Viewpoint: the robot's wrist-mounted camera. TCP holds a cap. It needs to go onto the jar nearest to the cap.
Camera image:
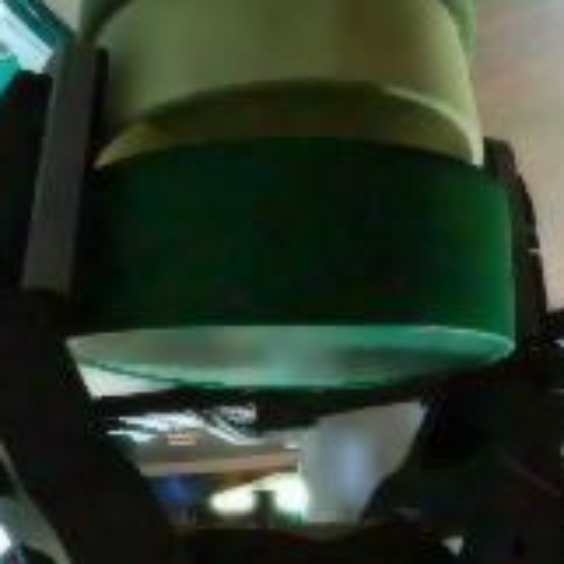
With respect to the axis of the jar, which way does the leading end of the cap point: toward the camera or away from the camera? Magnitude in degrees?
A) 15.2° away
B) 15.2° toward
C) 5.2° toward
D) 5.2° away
C

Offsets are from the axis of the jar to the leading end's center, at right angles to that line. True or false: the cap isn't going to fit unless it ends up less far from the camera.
True

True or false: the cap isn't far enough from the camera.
False

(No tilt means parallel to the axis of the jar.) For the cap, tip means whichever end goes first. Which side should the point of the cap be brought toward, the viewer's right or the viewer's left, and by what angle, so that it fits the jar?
The viewer's left, 3.0°
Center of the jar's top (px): [284, 187]
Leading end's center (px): [285, 223]
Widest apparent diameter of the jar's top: 400 px
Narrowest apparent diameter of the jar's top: 177 px
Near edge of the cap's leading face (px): [278, 135]
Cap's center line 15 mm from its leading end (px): [284, 317]
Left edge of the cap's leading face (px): [70, 220]
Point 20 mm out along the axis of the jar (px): [290, 310]
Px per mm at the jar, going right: 6.5
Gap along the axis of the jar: 4.5 mm
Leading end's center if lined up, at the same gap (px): [286, 213]
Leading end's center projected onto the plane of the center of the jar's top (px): [283, 198]
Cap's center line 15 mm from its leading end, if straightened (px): [289, 315]
